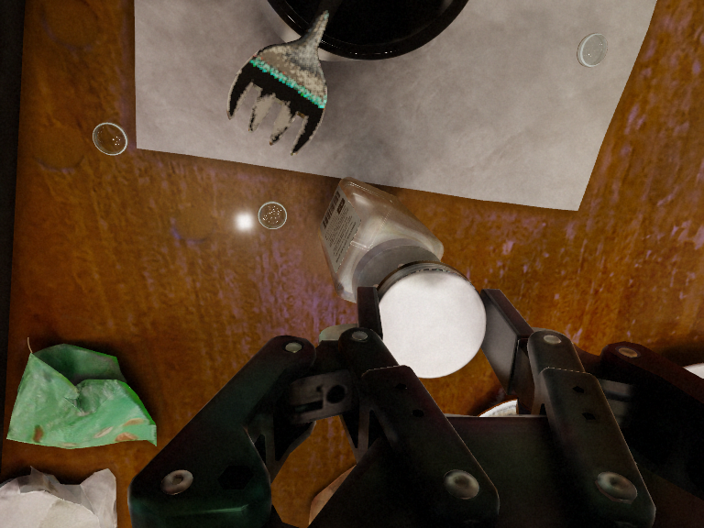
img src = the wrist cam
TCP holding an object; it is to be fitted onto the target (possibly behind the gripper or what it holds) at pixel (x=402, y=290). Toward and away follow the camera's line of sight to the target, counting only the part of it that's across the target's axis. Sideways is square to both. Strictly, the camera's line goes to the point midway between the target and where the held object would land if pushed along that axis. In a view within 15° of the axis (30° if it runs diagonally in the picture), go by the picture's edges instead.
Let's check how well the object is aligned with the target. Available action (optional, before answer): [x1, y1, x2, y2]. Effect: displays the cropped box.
[260, 170, 500, 410]
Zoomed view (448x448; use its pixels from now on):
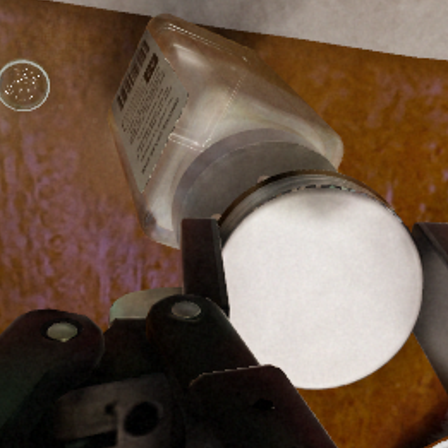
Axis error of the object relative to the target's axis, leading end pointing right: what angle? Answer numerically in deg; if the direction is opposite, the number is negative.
0
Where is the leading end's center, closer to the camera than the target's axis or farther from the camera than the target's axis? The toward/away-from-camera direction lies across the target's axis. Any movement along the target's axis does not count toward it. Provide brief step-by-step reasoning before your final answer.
Leading end at [307, 271], target at [265, 225]
Gap along the axis ≈ 17.6 mm
Pushed straight on, it lands at [282, 232]
Its miss has a component of 15.0 px farther from the camera
Scale that way ≈ 3.74 px/mm
Offset = 15.0 / 3.74 = 4.0 mm
Answer: farther
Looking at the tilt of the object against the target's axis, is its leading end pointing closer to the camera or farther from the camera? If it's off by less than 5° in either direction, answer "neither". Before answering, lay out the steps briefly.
Leading end at [307, 271]
10 mm back along its center line: [316, 285]
If it were straight, that would be at [323, 296]
The difference has a component of 11.7 px closer to the camera
At about 4.09 px/mm, that's 11.7 / 4.09 = 2.9 mm
Its rear end leans asin(2.9 / 10) = 17° that way, so its leading end points farther from the camera
Answer: farther
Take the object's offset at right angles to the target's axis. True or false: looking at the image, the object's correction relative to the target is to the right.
False
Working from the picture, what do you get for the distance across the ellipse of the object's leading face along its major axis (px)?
211
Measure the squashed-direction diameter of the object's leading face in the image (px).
199
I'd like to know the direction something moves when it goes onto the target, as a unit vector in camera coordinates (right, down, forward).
[-0.17, -0.40, 0.90]
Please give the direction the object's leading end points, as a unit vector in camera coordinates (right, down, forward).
[-0.02, -0.17, 0.99]
